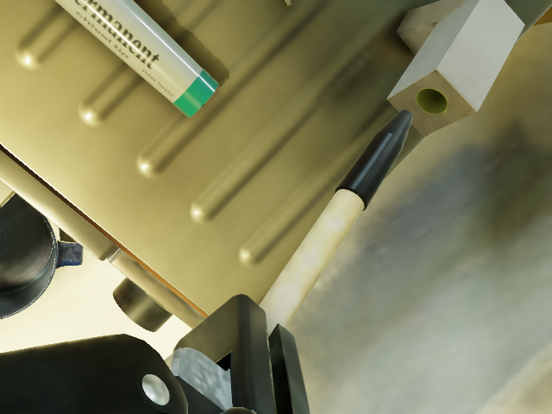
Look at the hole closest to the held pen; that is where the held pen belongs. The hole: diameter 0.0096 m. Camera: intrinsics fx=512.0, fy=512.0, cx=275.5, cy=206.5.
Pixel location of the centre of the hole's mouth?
(431, 101)
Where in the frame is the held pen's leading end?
(406, 114)
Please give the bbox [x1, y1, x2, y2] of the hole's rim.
[416, 88, 447, 113]
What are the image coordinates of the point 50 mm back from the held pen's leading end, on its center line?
(317, 248)
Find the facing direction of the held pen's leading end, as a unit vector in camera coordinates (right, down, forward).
[0.54, -0.72, 0.44]
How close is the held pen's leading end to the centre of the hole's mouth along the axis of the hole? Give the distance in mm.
16 mm
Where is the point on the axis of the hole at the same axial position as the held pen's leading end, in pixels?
(410, 136)
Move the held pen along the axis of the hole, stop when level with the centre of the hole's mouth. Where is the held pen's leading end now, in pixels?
(428, 79)
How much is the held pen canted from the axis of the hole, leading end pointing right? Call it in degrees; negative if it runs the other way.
0.8
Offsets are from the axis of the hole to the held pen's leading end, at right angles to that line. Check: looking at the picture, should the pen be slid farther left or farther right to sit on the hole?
Farther right
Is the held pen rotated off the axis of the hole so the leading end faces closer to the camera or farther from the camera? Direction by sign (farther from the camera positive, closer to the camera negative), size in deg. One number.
1.0
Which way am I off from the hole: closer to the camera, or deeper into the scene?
Closer to the camera.
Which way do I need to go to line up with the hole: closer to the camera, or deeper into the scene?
Deeper into the scene.
